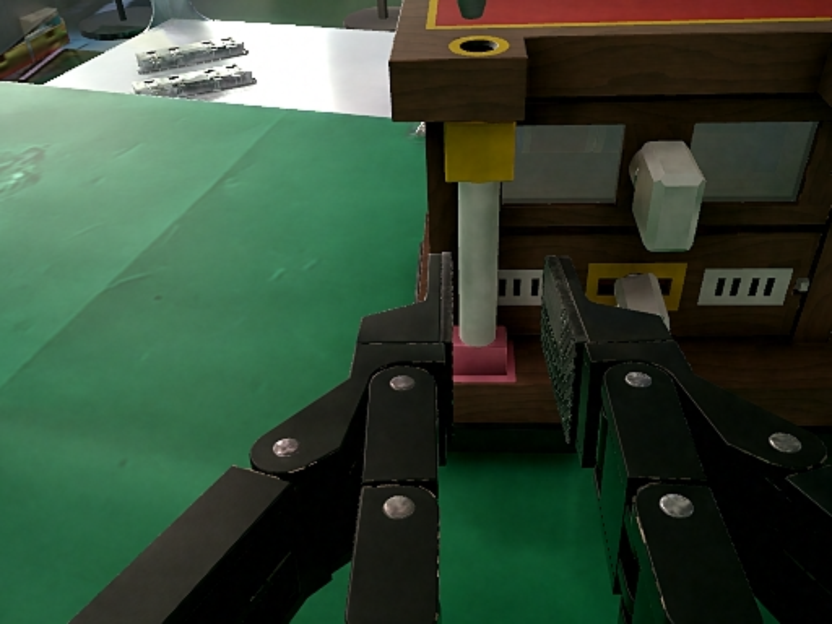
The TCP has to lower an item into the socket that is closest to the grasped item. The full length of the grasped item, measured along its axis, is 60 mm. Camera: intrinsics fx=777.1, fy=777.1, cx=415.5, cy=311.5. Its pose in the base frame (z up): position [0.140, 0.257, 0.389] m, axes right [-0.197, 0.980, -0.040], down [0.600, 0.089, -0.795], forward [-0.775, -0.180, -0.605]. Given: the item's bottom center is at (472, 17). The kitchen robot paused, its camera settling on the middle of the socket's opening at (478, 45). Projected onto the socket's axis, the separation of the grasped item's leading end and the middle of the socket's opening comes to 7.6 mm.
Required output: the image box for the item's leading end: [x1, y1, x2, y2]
[459, 15, 484, 20]
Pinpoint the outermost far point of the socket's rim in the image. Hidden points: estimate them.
(478, 40)
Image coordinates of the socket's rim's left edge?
(461, 46)
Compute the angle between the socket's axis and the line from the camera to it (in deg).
71.5 deg
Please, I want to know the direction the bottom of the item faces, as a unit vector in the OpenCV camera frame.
[0.05, 0.86, 0.51]
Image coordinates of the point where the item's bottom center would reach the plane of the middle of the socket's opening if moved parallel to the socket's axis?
(471, 55)
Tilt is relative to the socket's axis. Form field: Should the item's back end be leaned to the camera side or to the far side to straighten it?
The back end should be leaned 6.8° to the camera side.
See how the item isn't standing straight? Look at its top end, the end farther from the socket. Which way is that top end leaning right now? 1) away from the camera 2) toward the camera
1
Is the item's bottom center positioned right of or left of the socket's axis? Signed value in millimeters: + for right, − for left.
-1
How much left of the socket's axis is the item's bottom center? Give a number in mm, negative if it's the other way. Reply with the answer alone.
+1
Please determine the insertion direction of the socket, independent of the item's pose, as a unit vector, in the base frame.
[0.00, 0.00, -1.00]
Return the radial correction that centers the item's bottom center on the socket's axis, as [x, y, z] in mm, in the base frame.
[-5.9, 0.6, 0.0]
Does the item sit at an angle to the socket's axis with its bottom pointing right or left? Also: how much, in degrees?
Right, 1.0 deg
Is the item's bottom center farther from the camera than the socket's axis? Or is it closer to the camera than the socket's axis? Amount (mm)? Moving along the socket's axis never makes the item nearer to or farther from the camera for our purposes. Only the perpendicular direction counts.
Closer, 6 mm
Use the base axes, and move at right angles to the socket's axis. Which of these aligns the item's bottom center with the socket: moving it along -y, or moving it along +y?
+y
